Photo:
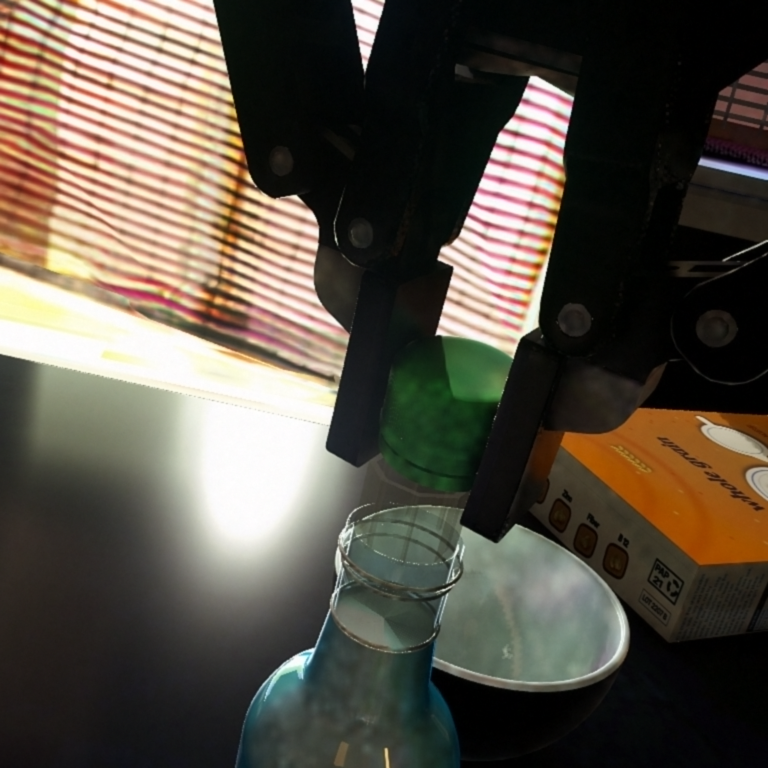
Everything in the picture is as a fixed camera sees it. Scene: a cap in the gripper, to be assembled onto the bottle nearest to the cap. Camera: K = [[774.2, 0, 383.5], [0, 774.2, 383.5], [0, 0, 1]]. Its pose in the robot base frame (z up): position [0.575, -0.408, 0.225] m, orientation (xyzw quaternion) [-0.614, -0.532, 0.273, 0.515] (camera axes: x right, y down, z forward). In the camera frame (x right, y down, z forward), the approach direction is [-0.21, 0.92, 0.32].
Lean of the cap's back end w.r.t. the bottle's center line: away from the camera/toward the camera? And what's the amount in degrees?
13 degrees toward
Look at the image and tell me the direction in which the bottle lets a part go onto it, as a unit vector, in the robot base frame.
[0.00, 0.00, -1.00]
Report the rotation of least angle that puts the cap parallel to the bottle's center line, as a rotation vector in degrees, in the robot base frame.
[-7, -11, 0]
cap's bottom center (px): (442, 449)
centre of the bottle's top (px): (421, 472)
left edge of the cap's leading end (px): (379, 433)
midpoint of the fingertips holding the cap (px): (430, 477)
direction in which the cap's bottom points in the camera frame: [-0.16, 0.84, 0.53]
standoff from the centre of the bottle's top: 6 mm
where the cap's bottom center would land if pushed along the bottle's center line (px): (435, 475)
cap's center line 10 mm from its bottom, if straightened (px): (455, 401)
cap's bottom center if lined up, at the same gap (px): (428, 446)
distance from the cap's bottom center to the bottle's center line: 3 mm
